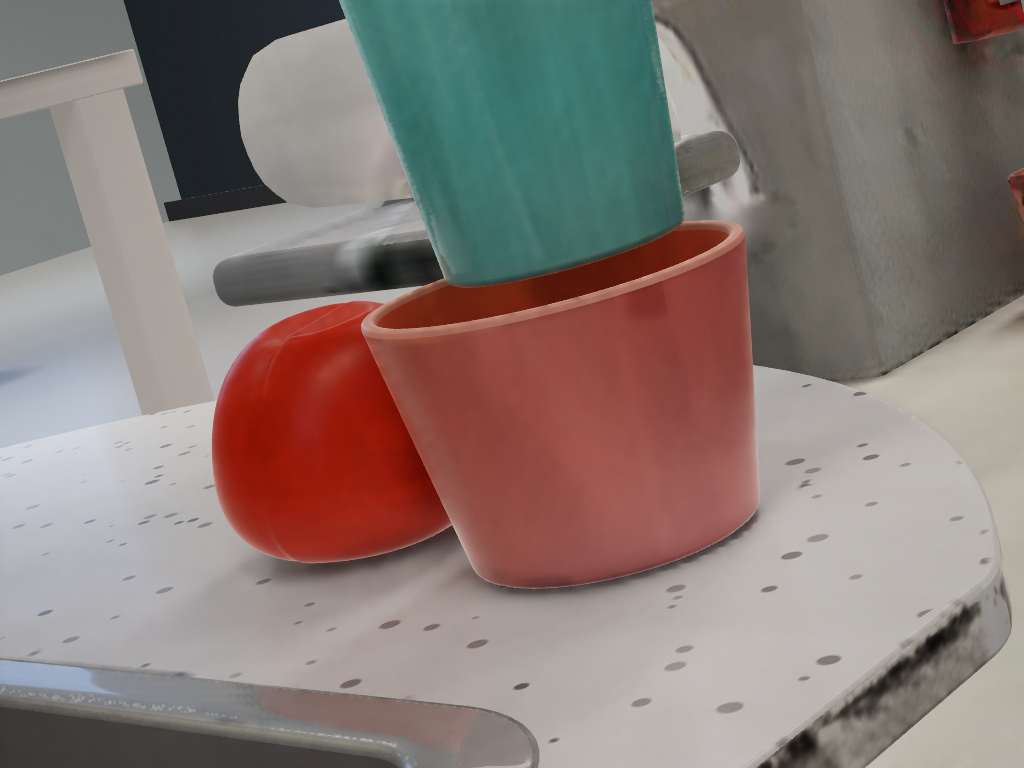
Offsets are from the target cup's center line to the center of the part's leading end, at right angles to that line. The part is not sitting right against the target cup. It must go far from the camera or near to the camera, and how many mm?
Near to the camera, by 2 mm.
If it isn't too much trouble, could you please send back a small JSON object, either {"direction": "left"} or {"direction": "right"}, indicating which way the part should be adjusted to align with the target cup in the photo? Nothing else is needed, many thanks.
{"direction": "left"}
